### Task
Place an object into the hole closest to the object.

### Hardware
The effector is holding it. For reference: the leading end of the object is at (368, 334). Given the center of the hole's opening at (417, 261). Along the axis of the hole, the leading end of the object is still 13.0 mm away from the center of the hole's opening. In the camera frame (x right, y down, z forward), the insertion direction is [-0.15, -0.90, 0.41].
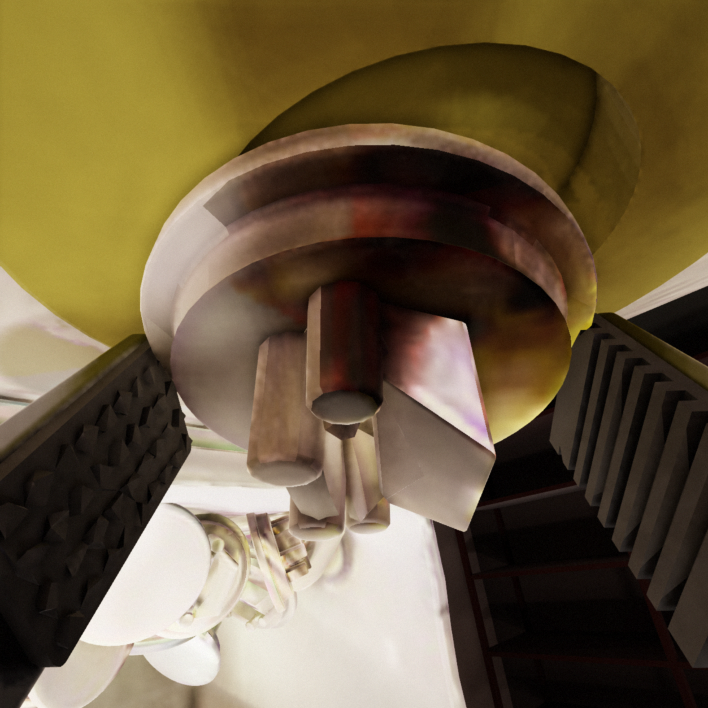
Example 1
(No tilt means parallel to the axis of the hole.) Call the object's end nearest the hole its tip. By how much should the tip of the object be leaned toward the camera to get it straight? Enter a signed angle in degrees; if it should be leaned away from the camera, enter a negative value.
14.6°

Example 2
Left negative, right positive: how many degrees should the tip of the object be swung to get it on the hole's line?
-4.7°

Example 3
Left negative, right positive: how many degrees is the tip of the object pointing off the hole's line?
4.7°

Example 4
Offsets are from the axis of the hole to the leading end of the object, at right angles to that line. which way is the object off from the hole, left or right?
left

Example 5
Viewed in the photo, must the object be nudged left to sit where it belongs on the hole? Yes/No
No

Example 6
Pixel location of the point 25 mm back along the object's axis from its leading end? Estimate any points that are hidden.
(374, 479)

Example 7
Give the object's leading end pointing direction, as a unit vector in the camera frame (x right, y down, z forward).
[-0.02, -0.79, 0.61]

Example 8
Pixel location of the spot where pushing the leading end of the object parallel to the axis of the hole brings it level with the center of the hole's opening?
(356, 270)

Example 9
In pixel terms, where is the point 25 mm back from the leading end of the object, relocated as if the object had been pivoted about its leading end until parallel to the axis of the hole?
(396, 488)
